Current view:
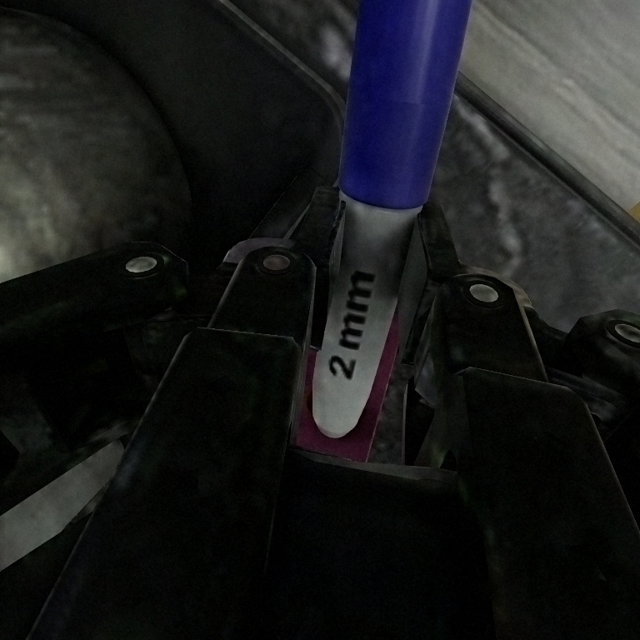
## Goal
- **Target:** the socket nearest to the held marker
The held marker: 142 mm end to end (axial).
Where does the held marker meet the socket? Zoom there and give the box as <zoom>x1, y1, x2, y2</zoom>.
<zoom>190, 210, 490, 510</zoom>
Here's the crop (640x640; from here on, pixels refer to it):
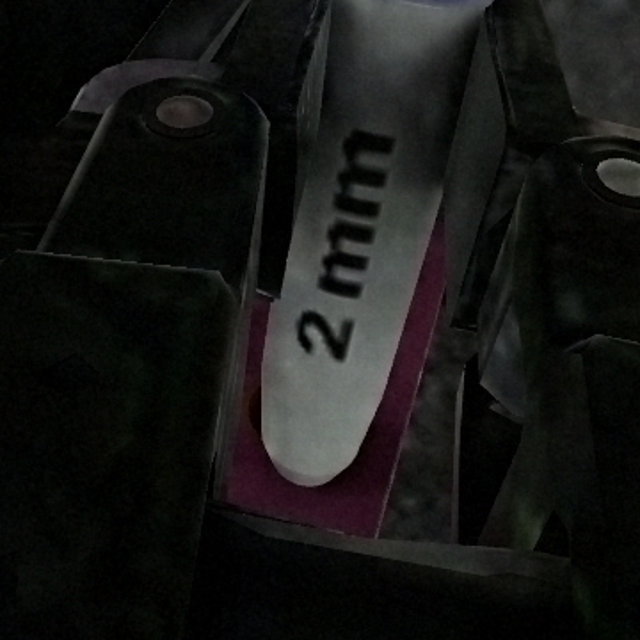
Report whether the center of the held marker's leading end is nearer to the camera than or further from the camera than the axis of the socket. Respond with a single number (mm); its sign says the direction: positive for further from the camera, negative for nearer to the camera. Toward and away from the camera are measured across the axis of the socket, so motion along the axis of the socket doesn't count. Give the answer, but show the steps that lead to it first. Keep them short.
Leading end at (305, 461), socket at (308, 414)
Gap along the axis ≈ 1.0 mm
Pushed straight in, it lands at (304, 466)
Its miss has a component of 51.8 px nearer to the camera
Scale that way ≈ 4.2 px/mm
Offset = 51.8 / 4.2 = 12.3 mm
Final answer: -12.3
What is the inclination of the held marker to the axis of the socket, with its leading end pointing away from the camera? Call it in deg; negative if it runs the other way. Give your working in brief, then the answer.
If it were straight, the held marker would be seen about 44° from end-on
It's seen about 40° from end-on
Its tail end leans 44 - 40 = 4° nearer to the camera, so its leading end points further from the camera
Final answer: 4
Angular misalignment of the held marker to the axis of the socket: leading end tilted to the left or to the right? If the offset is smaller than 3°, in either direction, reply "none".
none
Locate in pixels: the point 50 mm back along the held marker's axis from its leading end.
(353, 213)
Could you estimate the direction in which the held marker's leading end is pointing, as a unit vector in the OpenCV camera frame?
[-0.11, 0.80, 0.59]
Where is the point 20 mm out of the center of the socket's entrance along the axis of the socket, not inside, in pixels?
(324, 325)
